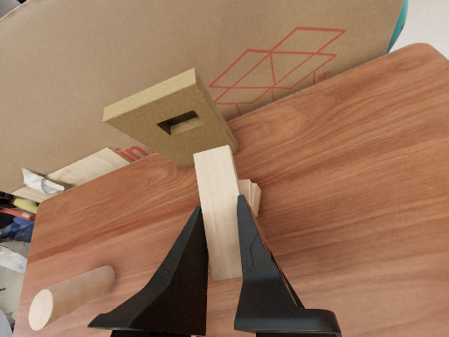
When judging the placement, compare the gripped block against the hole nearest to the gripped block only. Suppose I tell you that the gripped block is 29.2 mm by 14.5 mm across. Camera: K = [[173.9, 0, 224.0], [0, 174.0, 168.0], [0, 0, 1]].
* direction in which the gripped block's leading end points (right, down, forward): [-0.19, -0.94, 0.29]
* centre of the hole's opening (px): (181, 124)
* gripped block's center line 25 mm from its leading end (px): (218, 181)
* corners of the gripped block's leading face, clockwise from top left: (192, 153), (228, 144), (231, 150), (199, 159)
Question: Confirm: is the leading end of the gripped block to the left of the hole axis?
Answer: no
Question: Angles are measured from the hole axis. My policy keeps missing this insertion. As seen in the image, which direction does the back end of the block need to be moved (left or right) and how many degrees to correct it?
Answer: Left, 3 degrees
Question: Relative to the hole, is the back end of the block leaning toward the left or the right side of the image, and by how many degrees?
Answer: Toward the right side, 3 degrees
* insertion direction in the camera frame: [-0.14, -0.92, 0.37]
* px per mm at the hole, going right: 1.2
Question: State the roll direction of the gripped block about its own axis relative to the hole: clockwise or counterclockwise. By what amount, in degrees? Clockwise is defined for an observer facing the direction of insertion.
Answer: 7° clockwise
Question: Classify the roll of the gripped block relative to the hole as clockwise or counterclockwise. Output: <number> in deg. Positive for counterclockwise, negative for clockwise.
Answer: -7
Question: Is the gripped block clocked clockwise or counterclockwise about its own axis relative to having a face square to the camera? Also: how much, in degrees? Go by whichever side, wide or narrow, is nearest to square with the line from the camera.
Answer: 11° counterclockwise
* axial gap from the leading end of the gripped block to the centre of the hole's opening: 28.7 mm
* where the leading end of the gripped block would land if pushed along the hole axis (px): (209, 123)
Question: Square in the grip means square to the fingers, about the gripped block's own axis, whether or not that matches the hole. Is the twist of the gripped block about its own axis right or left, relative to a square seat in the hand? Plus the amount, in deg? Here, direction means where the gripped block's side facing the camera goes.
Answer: 12° right
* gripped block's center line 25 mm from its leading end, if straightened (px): (216, 181)
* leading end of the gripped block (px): (213, 152)
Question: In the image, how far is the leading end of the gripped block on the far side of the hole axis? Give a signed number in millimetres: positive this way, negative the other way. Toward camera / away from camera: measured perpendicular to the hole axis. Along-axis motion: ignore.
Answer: 1.3
